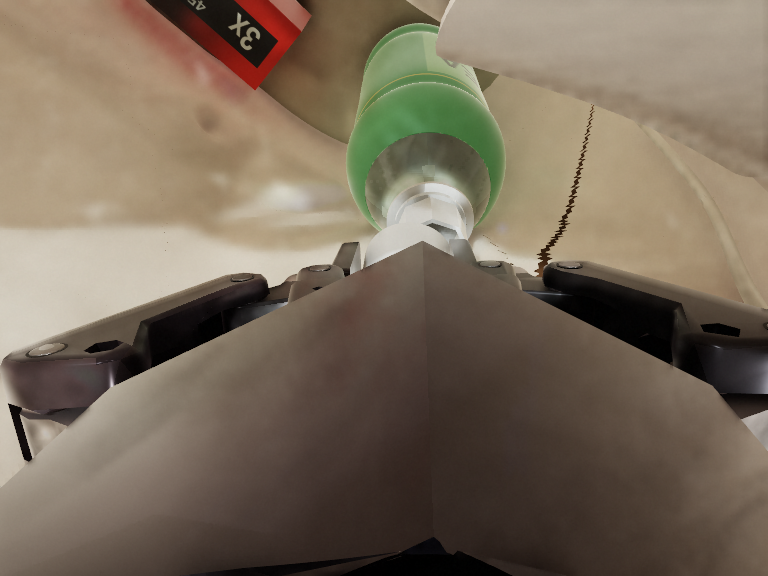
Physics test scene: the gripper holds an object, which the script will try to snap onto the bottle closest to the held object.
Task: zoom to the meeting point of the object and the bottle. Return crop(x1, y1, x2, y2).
crop(340, 160, 550, 370)
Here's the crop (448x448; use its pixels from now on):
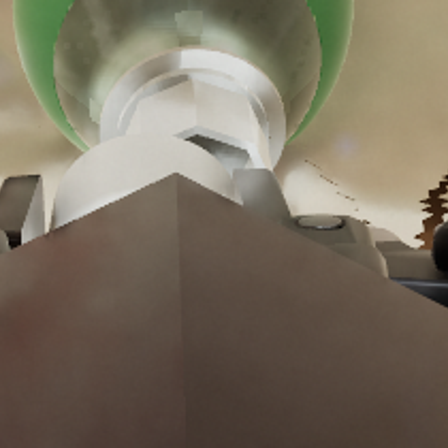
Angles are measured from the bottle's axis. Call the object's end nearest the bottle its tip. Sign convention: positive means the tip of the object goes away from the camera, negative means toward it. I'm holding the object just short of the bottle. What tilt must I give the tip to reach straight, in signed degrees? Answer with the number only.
-4
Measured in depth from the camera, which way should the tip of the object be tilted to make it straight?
Toward the camera
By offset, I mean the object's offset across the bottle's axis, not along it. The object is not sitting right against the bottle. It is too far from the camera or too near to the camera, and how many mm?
Too far from the camera, by 1.7 mm.
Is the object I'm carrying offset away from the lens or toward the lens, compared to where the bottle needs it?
It's offset away from the lens.
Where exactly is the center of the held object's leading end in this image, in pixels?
(147, 218)
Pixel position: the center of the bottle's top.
(197, 194)
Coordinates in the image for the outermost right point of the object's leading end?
(242, 215)
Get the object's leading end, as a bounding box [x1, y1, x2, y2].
[52, 133, 241, 296]
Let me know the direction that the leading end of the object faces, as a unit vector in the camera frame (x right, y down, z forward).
[0.05, -0.55, 0.84]
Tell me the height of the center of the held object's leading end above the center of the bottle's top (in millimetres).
3.7 mm
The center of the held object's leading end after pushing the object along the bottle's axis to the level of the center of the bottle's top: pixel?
(146, 205)
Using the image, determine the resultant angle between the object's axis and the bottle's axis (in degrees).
4°
